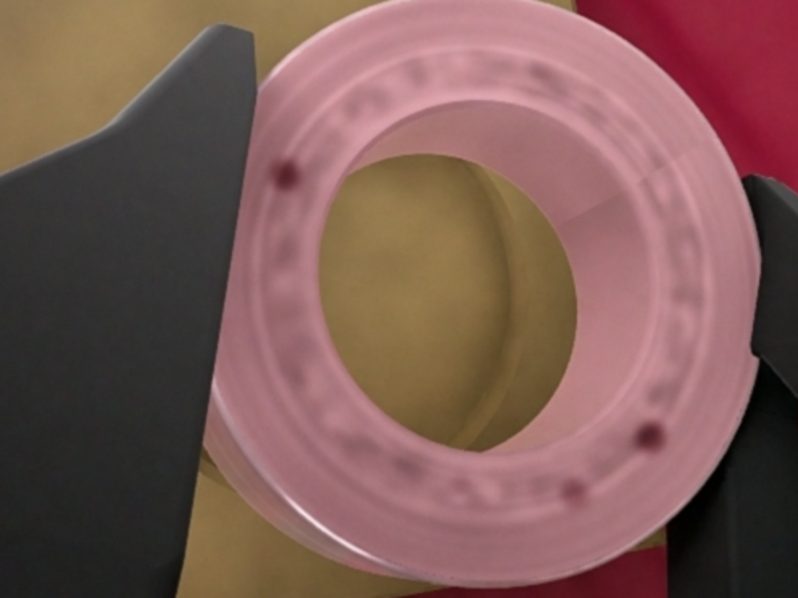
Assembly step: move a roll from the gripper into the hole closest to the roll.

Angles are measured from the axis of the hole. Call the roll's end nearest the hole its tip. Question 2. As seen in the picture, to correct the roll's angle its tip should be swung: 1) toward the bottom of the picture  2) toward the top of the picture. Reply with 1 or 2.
2

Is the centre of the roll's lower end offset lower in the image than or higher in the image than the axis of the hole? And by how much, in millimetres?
2 mm higher

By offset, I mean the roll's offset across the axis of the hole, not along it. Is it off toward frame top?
Yes

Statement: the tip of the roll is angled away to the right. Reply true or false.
false

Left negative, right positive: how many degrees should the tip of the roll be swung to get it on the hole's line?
7°

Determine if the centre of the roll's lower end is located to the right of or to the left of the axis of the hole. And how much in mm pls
6 mm right

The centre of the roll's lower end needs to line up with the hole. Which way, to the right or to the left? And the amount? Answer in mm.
6 mm left

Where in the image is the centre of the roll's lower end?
(430, 304)

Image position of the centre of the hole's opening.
(324, 298)

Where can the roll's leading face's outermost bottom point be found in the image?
(443, 579)

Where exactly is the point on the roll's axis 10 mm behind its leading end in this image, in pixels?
(465, 286)

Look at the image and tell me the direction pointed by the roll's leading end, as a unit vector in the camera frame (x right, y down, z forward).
[-0.24, 0.25, 0.94]

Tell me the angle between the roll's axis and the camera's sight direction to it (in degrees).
16

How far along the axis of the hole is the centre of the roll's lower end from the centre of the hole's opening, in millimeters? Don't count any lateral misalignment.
Unclear from nearly end-on: roughly 30 to 48 mm. A look from the side would settle it.

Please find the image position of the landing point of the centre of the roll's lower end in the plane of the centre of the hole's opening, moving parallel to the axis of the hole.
(378, 281)

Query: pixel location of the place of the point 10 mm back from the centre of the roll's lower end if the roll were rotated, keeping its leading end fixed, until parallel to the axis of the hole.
(449, 312)
